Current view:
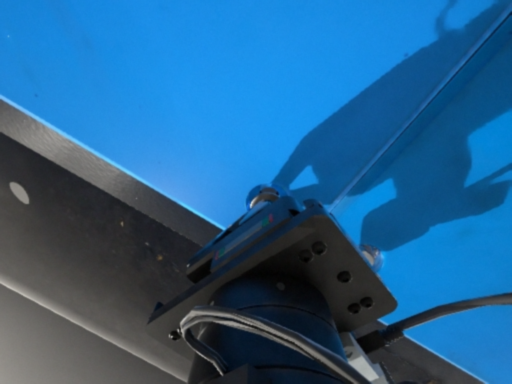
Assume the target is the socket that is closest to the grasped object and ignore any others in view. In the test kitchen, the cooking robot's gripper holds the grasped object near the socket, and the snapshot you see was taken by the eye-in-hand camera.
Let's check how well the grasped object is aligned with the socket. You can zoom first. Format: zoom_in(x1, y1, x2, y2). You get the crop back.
zoom_in(230, 150, 330, 250)
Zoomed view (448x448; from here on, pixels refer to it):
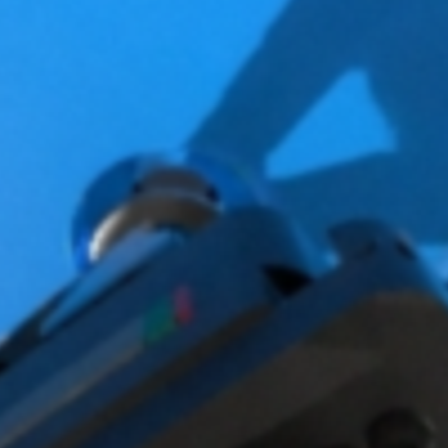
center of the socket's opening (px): (169, 243)
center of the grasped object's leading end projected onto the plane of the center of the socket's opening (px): (170, 241)
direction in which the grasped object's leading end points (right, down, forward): [0.09, -0.50, 0.86]
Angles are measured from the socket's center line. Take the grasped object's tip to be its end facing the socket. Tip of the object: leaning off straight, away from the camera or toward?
Toward
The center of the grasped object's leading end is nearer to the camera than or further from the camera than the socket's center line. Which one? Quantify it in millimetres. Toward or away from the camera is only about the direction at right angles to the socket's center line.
nearer, 0.4 mm
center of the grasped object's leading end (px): (168, 254)
